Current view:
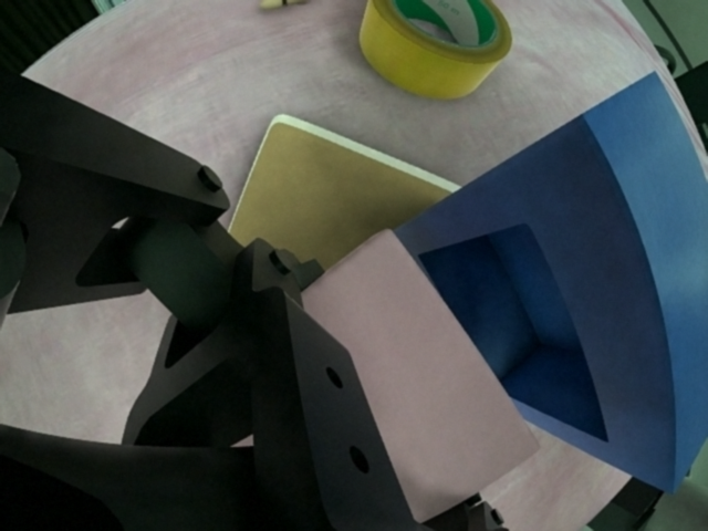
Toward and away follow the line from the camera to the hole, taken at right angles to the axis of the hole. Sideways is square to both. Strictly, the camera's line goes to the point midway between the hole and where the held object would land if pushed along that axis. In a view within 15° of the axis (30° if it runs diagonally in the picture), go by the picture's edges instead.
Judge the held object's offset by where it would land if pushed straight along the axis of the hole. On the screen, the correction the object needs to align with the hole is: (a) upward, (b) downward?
(b) downward
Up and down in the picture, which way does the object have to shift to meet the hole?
Down
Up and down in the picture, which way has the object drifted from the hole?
Up
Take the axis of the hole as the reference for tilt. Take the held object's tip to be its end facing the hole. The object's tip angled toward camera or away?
toward
